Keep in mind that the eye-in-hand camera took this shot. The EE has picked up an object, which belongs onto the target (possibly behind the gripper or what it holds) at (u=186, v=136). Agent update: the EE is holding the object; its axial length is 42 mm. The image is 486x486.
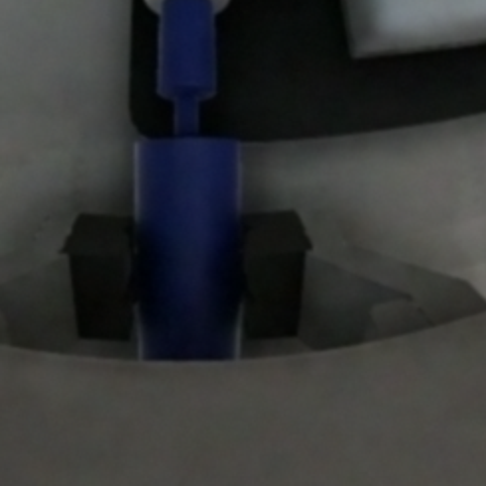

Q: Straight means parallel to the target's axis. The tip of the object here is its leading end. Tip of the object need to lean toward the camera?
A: No
